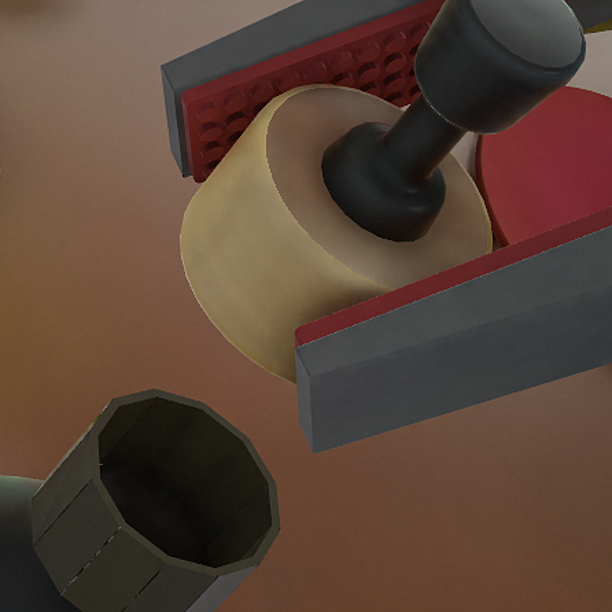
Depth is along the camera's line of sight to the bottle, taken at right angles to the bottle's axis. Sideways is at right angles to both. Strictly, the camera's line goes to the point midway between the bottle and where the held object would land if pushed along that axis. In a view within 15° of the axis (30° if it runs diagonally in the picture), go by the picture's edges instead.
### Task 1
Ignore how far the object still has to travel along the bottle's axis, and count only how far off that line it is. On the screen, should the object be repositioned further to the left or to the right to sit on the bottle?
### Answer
It should be repositioned further to the right.
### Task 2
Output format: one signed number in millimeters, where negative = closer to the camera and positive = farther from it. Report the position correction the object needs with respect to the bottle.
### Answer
-6.8
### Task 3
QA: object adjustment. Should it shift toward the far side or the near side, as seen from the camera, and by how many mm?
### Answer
Near side, 6.8 mm
